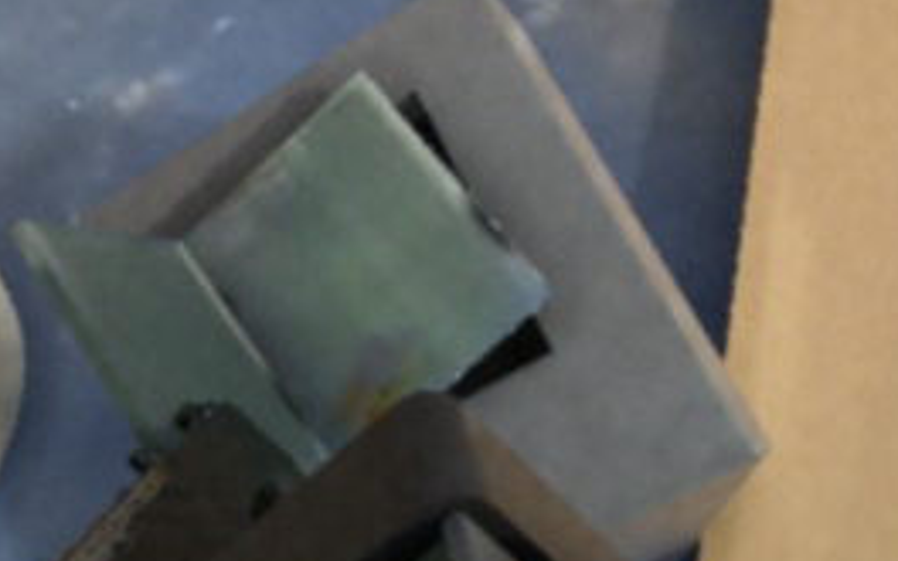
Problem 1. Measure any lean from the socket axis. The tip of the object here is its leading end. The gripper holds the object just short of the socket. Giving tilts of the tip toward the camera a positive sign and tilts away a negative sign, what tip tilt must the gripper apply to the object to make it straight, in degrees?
+4.4°

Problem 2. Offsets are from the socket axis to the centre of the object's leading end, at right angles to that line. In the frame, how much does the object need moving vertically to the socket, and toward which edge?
1.4 mm, toward the bottom edge

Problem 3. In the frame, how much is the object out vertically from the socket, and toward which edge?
1.4 mm, toward the top edge

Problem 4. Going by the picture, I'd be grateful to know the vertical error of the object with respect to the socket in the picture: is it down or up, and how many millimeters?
Up, 1.4 mm

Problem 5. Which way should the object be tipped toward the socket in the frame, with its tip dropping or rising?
dropping

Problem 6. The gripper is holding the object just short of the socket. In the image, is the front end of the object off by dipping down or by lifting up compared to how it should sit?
up

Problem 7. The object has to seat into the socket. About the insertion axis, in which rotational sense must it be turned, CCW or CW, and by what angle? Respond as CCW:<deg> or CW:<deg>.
CW:12.1
